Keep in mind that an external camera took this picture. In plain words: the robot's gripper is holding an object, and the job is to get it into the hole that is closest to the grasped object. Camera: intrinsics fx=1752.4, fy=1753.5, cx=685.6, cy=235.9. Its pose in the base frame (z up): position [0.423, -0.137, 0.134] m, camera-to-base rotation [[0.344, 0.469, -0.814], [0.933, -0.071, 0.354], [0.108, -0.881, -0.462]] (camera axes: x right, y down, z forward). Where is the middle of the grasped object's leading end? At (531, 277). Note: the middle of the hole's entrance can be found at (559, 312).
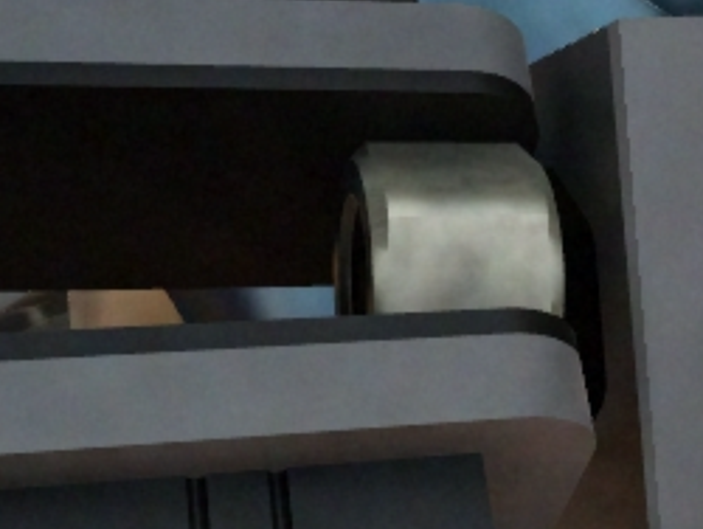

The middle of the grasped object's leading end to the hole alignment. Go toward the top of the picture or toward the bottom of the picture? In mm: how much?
down, 2 mm

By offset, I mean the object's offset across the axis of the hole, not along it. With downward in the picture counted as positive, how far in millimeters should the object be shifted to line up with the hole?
+2 mm

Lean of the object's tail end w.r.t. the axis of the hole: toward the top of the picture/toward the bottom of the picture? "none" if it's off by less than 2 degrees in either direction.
up

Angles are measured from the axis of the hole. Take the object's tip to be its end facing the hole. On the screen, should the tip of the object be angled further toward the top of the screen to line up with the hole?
Yes

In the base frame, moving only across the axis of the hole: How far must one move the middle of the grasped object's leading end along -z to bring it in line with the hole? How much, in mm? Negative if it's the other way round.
5

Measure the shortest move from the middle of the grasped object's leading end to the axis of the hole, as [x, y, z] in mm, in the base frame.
[-3.1, 0.0, -4.7]

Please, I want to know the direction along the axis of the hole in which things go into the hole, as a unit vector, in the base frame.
[0.00, 1.00, 0.00]

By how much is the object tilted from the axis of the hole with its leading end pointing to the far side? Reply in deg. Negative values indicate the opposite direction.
-0.7

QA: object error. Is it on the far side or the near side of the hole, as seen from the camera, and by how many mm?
Near side, 5 mm

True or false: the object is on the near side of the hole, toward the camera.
True

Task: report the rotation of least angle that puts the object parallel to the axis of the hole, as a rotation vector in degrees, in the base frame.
[2, 0, 2]

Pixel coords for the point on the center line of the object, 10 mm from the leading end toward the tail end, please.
(369, 281)

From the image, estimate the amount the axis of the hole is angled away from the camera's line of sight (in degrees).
73.6 degrees

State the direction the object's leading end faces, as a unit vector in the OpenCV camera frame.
[0.94, -0.02, 0.34]

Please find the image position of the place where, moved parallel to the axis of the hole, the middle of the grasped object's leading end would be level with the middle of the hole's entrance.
(579, 273)
